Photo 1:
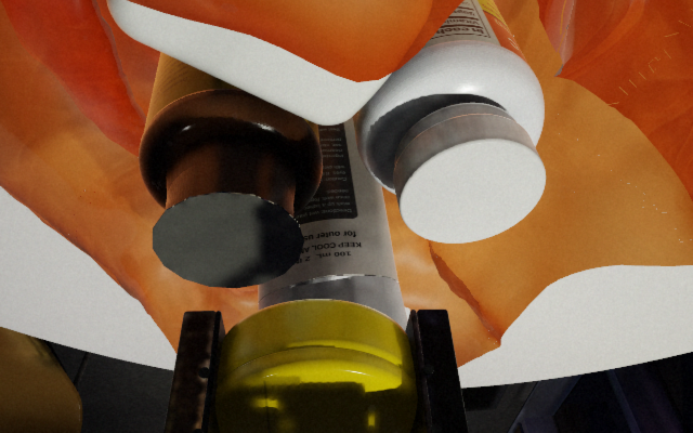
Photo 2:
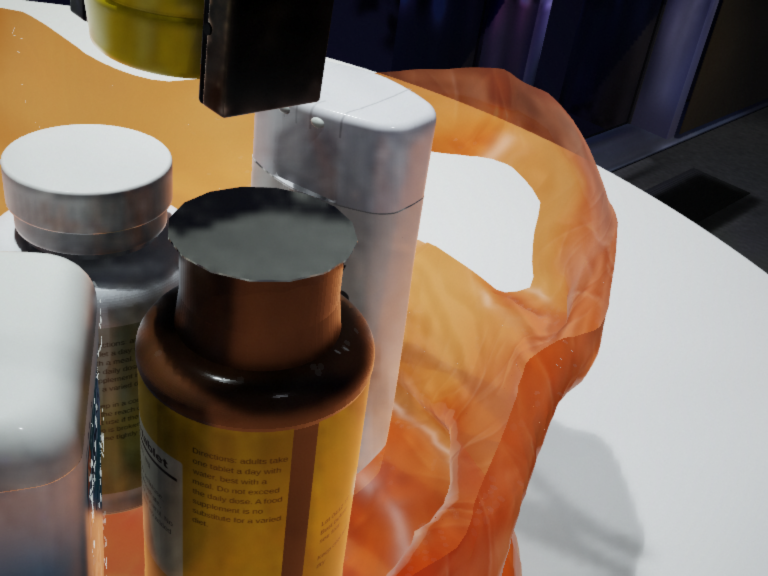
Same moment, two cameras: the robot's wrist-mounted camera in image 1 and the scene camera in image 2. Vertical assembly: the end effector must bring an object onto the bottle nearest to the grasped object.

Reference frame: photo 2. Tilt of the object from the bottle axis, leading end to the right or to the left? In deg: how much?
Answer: Right, 1°

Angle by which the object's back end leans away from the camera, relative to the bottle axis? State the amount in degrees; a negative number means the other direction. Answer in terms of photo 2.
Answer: -5

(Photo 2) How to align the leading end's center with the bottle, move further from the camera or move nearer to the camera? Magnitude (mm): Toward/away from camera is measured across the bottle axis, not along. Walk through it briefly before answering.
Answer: Photo 2: leading end at [201, 32], bottle at [263, 229]
Photo 1: leading end at [316, 357], bottle at [229, 244]
Let g be the gap along the axis, d the offset away from photo 2's camera, and s the offset to the right in photo 2
s ≈ -12.9 mm
In photo 2 it looks 35.8 mm out along the axis: 0.87 g + 0.49 d + 0.02 s = 35.8
In photo 1 it looks 18.9 mm across the axis (right is positive): 0.88 d - 0.48 s = 18.9
Solving: g = 33.3 mm, d = 14.4 mm
Final answer: Nearer, 14.4 mm

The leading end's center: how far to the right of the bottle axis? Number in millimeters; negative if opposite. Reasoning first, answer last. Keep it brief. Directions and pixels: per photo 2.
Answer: Leading end at [201, 32], bottle at [263, 229]
Gap along the axis ≈ 33.3 mm
Pushed straight on, it lands at [199, 192]
Its miss has a component of 64.9 px to the left
Scale that way ≈ 5.05 px/mm
Offset = 64.9 / 5.05 = 12.9 mm
Final answer: -12.9

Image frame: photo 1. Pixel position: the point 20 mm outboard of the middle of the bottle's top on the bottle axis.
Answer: [226, 313]

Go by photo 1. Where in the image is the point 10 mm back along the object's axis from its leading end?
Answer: [316, 402]

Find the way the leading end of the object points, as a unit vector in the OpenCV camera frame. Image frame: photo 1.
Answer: [-0.05, -0.69, 0.72]

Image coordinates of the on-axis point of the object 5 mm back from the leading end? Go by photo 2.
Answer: [200, 6]

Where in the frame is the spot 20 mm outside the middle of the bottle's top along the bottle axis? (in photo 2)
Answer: [268, 134]

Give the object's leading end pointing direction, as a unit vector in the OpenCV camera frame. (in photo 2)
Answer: [-0.11, 0.78, 0.61]

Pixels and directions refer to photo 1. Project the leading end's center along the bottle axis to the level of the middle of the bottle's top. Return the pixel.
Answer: [307, 236]

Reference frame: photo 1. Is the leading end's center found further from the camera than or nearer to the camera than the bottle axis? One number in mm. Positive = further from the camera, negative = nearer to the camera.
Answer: -2.7

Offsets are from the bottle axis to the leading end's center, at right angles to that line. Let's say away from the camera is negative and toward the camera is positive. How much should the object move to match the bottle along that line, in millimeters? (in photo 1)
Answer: -2.7 mm
